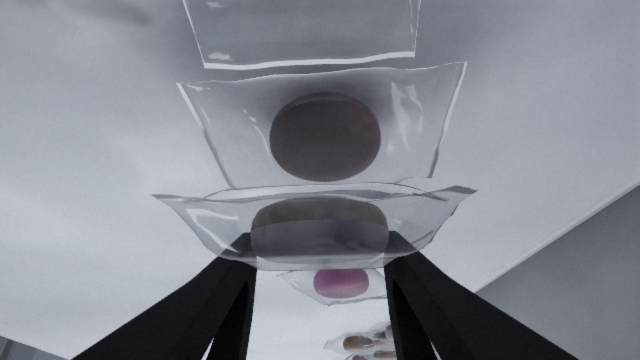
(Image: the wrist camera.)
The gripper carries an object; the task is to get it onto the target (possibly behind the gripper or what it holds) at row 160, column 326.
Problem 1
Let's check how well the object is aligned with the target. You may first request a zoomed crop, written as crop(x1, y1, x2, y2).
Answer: crop(130, 50, 430, 350)
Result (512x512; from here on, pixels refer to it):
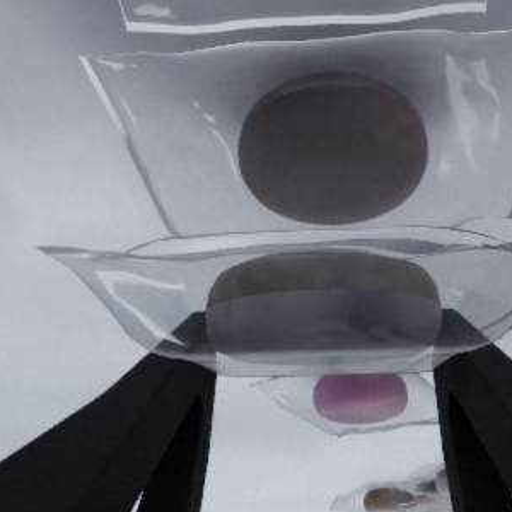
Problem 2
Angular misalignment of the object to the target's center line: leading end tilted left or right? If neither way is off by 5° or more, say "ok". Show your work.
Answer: Leading end at [321, 264]
10 mm back along its center line: [323, 319]
If it were straight, that would be at [322, 314]
The difference has a component of 0.2 px left
At about 5.64 px/mm, that's 0.2 / 5.64 = 0.0 mm
Its tail end leans asin(0.0 / 10) = 0° that way
=> ok
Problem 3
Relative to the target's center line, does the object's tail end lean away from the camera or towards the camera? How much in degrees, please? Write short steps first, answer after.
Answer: Leading end at [321, 264]
10 mm back along its center line: [323, 319]
If it were straight, that would be at [322, 314]
The difference has a component of 6.5 px away from the camera
At about 2.44 px/mm, that's 6.5 / 2.44 = 2.7 mm
Its tail end leans asin(2.7 / 10) = 16° that way, so its leading end points towards the camera
=> 16° away
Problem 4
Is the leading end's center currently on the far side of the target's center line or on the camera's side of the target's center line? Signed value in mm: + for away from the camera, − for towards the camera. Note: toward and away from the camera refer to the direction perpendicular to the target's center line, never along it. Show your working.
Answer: Leading end at [321, 264], target at [335, 187]
Gap along the axis ≈ 22.0 mm
Pushed straight on, it lands at [319, 171]
Its miss has a component of 17.2 px towards the camera
Scale that way ≈ 2.96 px/mm
Offset = 17.2 / 2.96 = 5.8 mm
=> -5.8
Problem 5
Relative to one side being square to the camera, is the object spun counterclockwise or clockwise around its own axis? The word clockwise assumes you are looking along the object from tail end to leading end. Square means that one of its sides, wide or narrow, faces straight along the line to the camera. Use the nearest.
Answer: Counterclockwise
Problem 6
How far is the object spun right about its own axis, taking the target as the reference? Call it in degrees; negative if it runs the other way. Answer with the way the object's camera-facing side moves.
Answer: 2
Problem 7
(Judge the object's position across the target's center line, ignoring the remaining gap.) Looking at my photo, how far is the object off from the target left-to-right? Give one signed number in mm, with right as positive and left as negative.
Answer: -3.1 mm
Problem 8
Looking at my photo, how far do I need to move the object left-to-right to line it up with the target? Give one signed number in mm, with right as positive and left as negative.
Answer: +3.1 mm
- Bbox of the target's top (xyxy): [195, 95, 462, 254]
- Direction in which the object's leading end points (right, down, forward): [-0.02, -0.95, 0.32]
